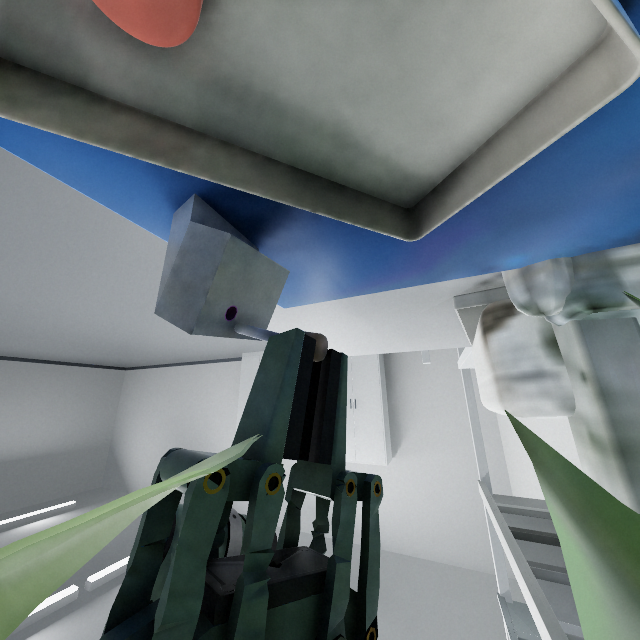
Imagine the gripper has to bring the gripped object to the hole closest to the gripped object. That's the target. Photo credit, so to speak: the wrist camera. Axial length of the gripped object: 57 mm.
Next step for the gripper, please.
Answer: Tilt the gripped object's rear end 11.1° down in the image and 4.8° farther from the camera, pivoting on its leading end. Move the gripped object 5.6 mm up in the image and 9.1 mm closer to the camera. Then guide it straight in.
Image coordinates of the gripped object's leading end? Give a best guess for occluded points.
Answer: [237, 327]
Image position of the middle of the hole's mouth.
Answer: [231, 313]
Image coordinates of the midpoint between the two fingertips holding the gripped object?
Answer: [308, 352]
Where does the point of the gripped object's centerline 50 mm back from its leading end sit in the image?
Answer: [312, 344]
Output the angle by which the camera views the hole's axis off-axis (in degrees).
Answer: 48.6°
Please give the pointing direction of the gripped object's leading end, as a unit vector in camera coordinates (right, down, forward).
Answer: [-0.89, -0.15, 0.43]
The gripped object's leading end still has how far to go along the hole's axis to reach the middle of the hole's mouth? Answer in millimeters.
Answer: 1.0 mm
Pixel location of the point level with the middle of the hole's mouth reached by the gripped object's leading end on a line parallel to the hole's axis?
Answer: [236, 327]
